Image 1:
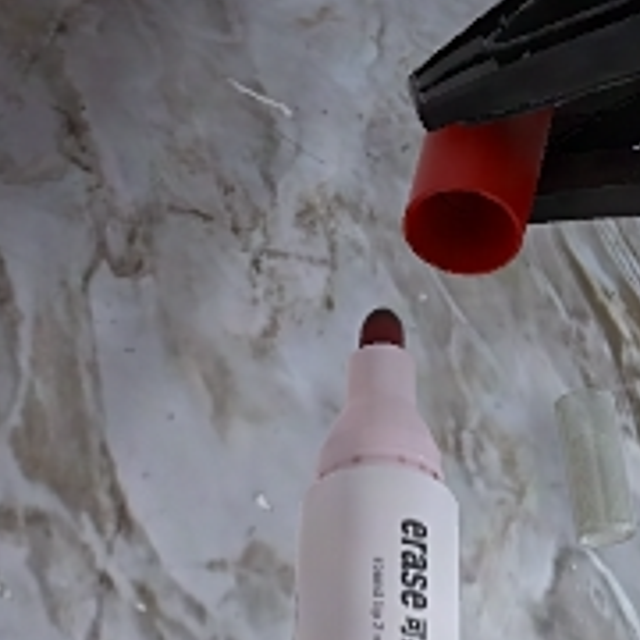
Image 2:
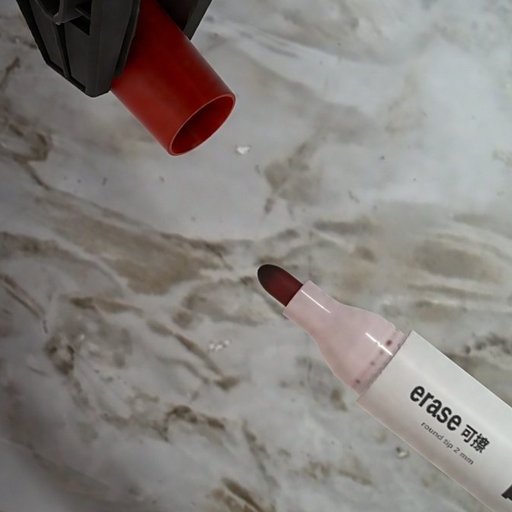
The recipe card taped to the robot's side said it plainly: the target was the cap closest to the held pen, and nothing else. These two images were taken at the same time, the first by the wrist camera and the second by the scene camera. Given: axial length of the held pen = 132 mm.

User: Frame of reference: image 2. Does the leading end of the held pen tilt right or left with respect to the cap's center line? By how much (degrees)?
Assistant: Left, 11°

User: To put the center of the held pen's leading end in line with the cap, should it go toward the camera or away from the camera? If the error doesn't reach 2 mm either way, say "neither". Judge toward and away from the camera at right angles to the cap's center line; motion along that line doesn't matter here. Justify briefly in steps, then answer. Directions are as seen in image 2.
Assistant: Image 2: leading end at (259, 267), cap at (202, 125)
Image 1: leading end at (382, 310), cap at (462, 232)
Let g be the gap along the axis, d the offset away from image 2's camera, and s the offset to the right in image 2
s ≈ -8.7 mm
In image 2 it looks 23.2 mm out along the axis: 0.95 g + 0.32 d + 0.01 s = 23.2
In image 1 it looks 10.5 mm out along the axis: 0.62 g + 0.73 d + 0.27 s = 10.5
Solving: g = 26.0 mm, d = -4.5 mm
Answer: Away

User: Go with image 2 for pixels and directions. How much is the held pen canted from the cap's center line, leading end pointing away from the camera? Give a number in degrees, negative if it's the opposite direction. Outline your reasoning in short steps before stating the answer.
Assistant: If it were straight, the held pen would be seen about 81° from end-on
It's seen about 82° from end-on
Its tail end leans 82 - 81 = 1° away from the camera, so its leading end points toward the camera
Answer: -1
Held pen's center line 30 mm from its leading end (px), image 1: (377, 537)
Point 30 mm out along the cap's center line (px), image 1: (426, 390)
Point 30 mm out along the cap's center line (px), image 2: (314, 253)
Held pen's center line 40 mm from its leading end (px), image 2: (445, 415)
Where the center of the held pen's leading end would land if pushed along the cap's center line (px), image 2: (158, 151)
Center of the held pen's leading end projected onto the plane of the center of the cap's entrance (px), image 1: (420, 178)

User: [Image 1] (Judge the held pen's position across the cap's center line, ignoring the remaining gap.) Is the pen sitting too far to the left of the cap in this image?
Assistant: Yes
